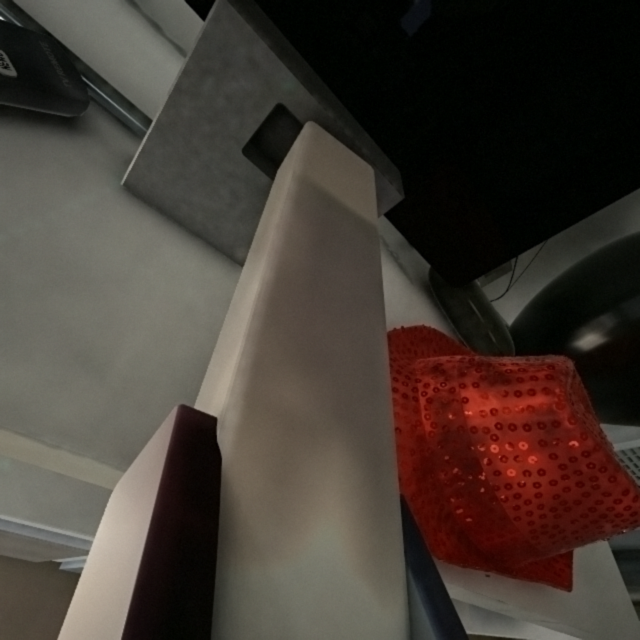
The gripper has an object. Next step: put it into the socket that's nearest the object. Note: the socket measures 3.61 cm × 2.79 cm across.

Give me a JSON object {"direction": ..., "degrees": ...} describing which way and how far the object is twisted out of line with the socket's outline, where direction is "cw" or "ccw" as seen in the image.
{"direction": "ccw", "degrees": 10}

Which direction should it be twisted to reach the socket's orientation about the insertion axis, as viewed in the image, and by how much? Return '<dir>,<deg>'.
clockwise,10

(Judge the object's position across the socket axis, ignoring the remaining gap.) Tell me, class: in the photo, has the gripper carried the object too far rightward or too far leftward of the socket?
It has carried it too far rightward.

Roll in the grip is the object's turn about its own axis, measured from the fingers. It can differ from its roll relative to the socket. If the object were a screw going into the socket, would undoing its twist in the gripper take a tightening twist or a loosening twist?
It would take a tightening twist of 5 degrees.

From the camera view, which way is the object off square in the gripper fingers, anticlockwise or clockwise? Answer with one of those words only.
anticlockwise
